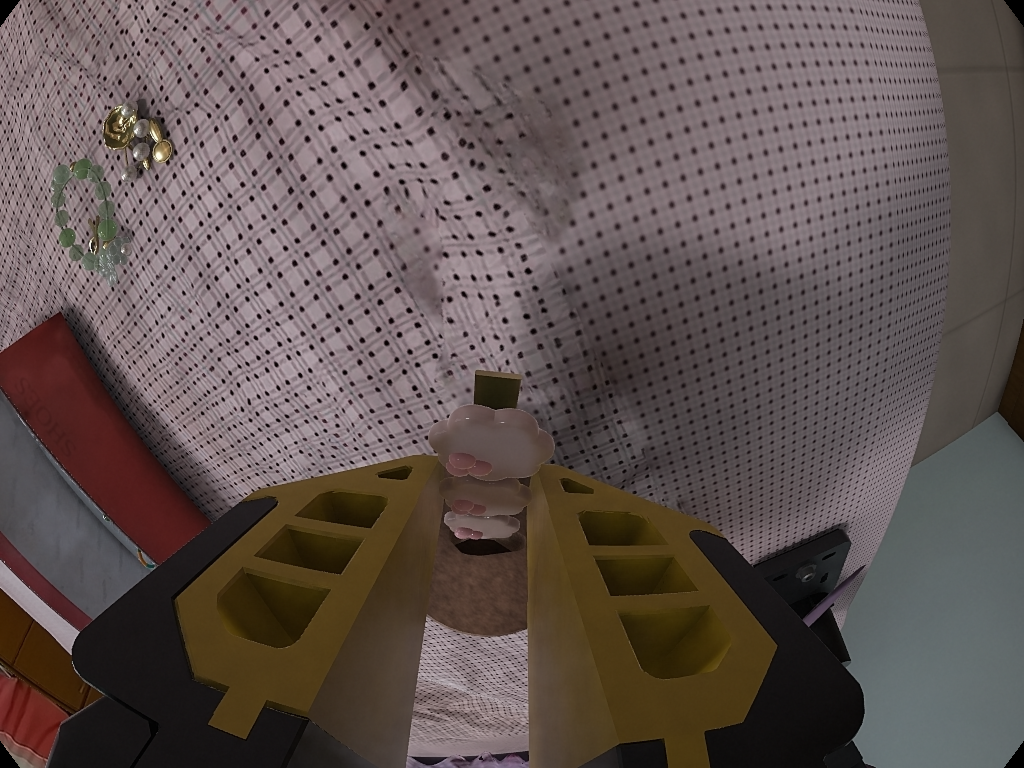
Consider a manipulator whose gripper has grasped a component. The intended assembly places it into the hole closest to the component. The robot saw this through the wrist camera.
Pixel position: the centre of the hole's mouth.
(487, 538)

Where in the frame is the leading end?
(480, 534)

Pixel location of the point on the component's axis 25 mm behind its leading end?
(484, 507)

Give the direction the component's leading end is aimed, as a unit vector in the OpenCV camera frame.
[-0.10, 0.57, 0.82]

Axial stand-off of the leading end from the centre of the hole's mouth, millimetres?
Can't tell exactly when looking along the axis: roughly 0 to 7 mm. A side view would help.

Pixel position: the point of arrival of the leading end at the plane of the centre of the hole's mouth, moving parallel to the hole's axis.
(480, 536)

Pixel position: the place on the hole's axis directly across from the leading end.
(488, 536)

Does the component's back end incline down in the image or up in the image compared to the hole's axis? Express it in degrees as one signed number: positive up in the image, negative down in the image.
5

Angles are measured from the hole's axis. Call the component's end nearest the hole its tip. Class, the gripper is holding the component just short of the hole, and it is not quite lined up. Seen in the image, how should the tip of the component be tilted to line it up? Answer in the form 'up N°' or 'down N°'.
up 5°

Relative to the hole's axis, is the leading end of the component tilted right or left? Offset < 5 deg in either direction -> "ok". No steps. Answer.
ok

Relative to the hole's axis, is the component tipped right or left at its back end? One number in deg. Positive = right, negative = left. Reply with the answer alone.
-1

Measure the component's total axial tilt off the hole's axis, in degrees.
5 deg
